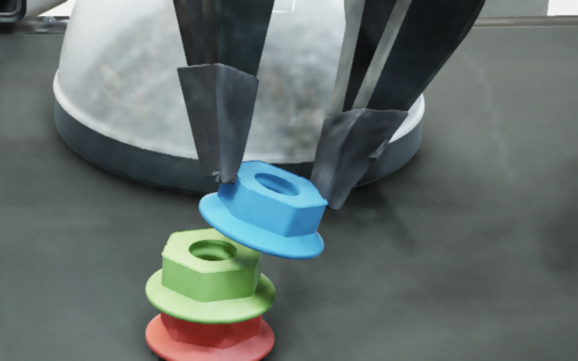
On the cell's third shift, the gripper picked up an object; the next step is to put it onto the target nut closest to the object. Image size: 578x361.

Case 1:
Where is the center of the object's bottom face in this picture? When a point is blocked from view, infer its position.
x=260, y=228

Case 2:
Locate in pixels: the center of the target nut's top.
x=212, y=249

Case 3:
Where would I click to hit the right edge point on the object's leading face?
x=322, y=249

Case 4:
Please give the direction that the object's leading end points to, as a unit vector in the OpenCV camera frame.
[-0.35, 0.89, 0.31]

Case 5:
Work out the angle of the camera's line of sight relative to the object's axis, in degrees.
70.4

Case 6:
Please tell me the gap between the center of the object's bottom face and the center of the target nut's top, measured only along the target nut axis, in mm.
6.6

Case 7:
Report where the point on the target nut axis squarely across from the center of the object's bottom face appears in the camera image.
x=214, y=226

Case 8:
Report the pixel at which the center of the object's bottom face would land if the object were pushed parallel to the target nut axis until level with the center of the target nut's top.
x=258, y=251

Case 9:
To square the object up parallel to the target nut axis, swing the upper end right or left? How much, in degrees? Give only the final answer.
16.6° left

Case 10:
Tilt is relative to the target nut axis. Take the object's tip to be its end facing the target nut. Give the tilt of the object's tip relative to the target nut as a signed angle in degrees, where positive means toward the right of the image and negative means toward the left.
-16.6°

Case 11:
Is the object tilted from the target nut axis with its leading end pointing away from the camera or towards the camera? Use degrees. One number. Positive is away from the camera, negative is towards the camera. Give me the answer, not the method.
-4.5
